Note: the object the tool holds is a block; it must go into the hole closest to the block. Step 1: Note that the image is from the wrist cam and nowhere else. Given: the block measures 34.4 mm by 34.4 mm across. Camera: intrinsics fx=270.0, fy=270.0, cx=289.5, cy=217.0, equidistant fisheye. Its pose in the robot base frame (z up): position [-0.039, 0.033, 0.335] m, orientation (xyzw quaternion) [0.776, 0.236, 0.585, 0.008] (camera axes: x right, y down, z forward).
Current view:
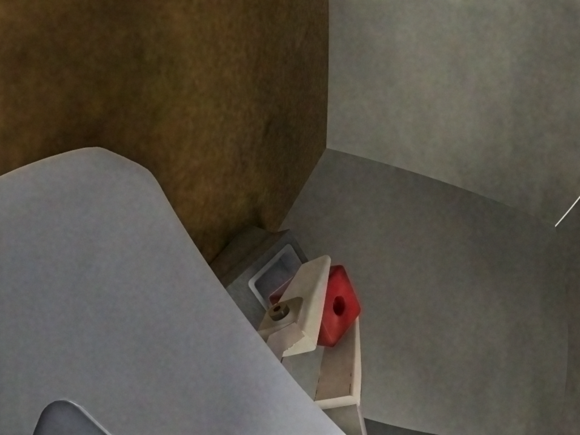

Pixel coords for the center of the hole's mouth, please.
(286, 287)
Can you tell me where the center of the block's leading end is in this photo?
(296, 304)
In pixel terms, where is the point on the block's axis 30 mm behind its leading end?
(333, 305)
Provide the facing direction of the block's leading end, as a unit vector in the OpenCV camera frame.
[-0.67, 0.21, 0.71]
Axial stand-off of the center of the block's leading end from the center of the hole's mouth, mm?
12.5 mm
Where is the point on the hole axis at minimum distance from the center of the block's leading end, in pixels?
(299, 287)
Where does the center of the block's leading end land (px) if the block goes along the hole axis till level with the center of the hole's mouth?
(283, 304)
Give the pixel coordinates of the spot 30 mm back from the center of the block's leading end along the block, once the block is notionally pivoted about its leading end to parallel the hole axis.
(333, 305)
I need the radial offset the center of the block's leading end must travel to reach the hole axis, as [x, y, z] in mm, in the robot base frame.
[1.4, 10.9, -2.4]
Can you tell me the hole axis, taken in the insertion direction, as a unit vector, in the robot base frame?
[0.59, -0.24, -0.77]
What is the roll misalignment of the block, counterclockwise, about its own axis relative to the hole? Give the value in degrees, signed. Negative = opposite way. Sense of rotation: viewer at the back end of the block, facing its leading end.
-8
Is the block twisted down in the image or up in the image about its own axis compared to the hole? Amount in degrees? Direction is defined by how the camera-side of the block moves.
up, 8 deg
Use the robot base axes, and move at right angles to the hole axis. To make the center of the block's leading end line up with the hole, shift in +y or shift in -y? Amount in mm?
+y, 10.9 mm
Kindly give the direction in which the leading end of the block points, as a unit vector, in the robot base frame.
[0.59, -0.25, -0.77]
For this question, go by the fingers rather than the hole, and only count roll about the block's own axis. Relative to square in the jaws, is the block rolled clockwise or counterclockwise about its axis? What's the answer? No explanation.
clockwise
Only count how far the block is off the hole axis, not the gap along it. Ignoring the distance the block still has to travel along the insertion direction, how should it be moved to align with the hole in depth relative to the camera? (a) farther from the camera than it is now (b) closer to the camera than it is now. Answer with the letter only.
a
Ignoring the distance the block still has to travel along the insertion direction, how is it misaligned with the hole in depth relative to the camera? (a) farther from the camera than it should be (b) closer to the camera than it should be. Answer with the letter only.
b
